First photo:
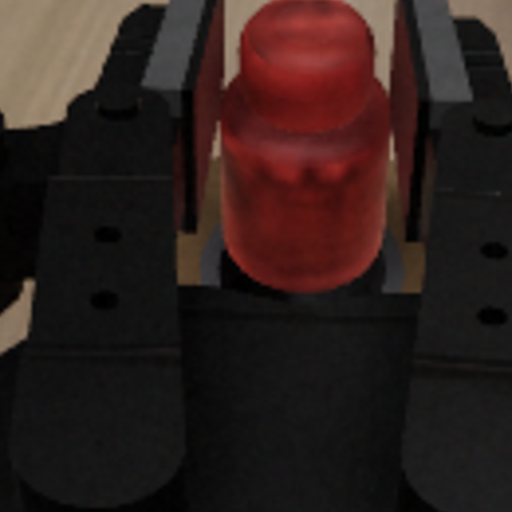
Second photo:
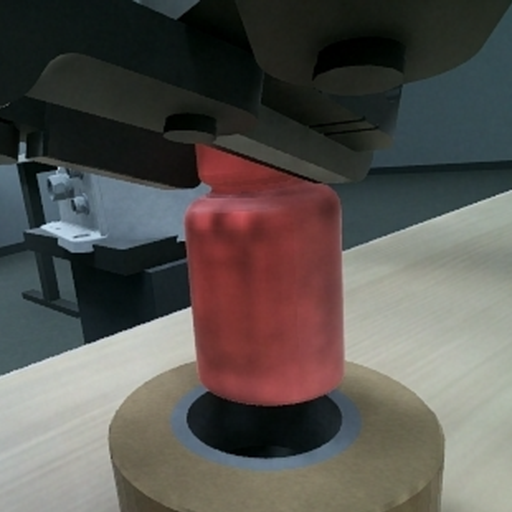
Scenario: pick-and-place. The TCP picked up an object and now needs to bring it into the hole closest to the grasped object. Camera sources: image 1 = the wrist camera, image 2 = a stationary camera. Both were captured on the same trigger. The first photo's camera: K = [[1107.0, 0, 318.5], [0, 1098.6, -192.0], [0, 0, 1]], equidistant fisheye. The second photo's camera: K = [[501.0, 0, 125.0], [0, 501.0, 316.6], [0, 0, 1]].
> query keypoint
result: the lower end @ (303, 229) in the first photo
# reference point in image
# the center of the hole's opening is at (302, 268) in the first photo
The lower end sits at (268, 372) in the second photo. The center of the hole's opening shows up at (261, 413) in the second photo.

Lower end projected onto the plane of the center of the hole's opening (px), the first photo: (302, 252)
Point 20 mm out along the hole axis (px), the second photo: (255, 323)
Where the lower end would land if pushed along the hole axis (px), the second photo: (270, 406)
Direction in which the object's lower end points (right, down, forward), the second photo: [0.14, 0.94, 0.31]
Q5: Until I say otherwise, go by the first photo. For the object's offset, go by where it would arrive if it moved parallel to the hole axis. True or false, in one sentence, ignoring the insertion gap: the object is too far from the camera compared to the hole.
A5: True, it is too far from the camera.
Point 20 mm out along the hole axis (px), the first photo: (304, 206)
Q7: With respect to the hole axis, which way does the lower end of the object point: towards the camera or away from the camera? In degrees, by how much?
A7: 0°
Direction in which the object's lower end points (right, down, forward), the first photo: [-0.02, 0.84, 0.54]
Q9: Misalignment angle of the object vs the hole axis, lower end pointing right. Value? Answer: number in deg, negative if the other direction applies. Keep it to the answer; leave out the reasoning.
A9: 0
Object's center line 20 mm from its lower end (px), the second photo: (263, 279)
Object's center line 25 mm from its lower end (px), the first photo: (305, 144)
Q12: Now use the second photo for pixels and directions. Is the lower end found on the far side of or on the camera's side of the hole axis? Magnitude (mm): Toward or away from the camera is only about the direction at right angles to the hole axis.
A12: 3 mm to the far side
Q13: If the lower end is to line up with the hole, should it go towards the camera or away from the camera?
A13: Towards
